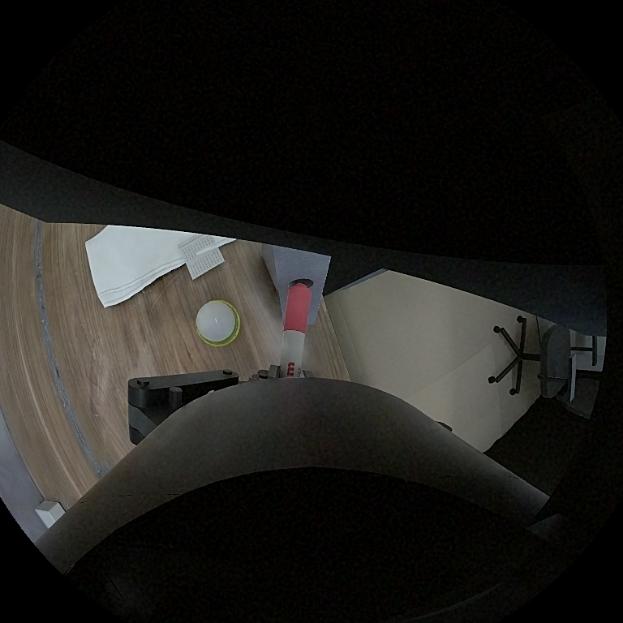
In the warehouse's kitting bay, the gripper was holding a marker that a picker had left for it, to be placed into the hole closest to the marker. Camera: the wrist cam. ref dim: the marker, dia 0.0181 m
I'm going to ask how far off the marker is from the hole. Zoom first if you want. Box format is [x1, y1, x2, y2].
[220, 260, 360, 400]
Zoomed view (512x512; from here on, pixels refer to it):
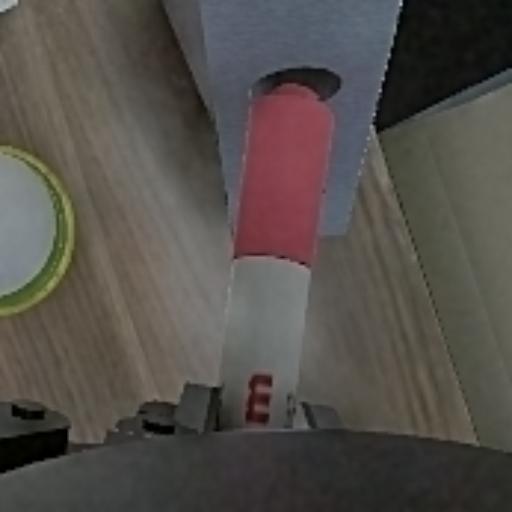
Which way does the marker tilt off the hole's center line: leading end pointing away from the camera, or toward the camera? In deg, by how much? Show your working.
If it were straight, the marker would be seen about 65° from end-on
It's seen about 64° from end-on
Its back end leans 65 - 64 = 1° toward the camera, so its leading end points away from the camera
So: away, 1°
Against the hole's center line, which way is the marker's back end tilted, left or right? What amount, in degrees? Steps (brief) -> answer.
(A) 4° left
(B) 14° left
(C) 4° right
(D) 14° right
Leading end at (295, 93)
50 mm back along its center line: (264, 323)
If it were straight, that would be at (327, 322)
The difference has a component of 61.8 px left
At about 5.06 px/mm, that's 61.8 / 5.06 = 12.2 mm
Its back end leans asin(12.2 / 50) = 14° that way, so its leading end points right
So: B
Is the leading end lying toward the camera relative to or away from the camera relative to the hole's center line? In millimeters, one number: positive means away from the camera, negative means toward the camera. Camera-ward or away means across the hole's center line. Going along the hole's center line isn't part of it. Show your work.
Leading end at (295, 93), hole at (295, 89)
Gap along the axis ≈ 3.1 mm
Pushed straight in, it lands at (293, 80)
Its miss has a component of 8.7 px toward the camera
Scale that way ≈ 2.01 px/mm
Offset = 8.7 / 2.01 = 4.3 mm
So: -4.3
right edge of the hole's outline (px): (342, 82)
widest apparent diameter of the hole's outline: 94 px
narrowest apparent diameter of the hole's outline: 41 px
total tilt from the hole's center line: 14°
